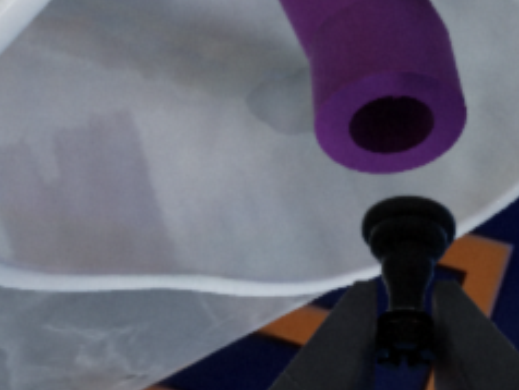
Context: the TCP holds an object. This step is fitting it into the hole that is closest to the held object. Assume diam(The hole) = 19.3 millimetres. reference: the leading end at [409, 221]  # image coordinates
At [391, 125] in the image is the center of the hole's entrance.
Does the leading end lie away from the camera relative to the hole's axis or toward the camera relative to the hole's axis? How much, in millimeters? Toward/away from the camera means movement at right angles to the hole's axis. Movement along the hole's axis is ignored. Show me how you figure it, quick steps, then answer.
Leading end at [409, 221], hole at [391, 125]
Gap along the axis ≈ 31.5 mm
Pushed straight in, it lands at [390, 103]
Its miss has a component of 21.4 px toward the camera
Scale that way ≈ 3.03 px/mm
Offset = 21.4 / 3.03 = 7.1 mm
Answer: Toward, 7.1 mm
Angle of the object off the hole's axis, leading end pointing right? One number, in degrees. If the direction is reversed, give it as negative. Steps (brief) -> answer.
Leading end at [409, 221]
20 mm back along its center line: [405, 314]
If it were straight, that would be at [423, 311]
The difference has a component of 17.5 px left
At about 5.57 px/mm, that's 17.5 / 5.57 = 3.1 mm
Its tail end leans asin(3.1 / 20) = 9° that way, so its leading end points right
Answer: 9
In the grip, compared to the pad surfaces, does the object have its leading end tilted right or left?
Right
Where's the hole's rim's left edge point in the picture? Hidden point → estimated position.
[349, 132]
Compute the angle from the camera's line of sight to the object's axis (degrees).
55 degrees
